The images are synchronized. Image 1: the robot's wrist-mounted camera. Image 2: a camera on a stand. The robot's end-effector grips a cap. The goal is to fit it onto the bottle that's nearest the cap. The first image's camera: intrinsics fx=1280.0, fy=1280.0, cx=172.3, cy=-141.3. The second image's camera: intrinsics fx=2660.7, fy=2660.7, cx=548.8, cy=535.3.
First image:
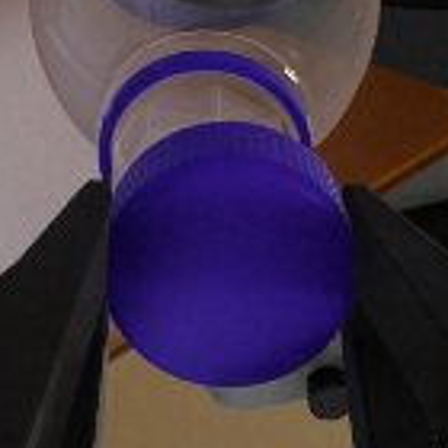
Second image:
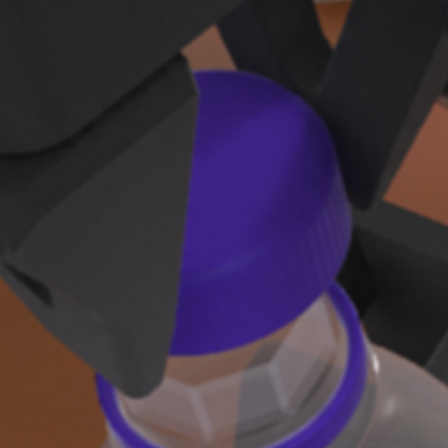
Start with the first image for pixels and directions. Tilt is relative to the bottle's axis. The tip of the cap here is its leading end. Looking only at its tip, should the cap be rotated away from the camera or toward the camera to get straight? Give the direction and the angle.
Toward the camera, 4.0°
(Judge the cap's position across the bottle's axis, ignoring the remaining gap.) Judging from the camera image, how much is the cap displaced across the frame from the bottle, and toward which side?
2.5 mm toward the right
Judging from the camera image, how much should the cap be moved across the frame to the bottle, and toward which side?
2.5 mm toward the left
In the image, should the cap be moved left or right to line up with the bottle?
Left
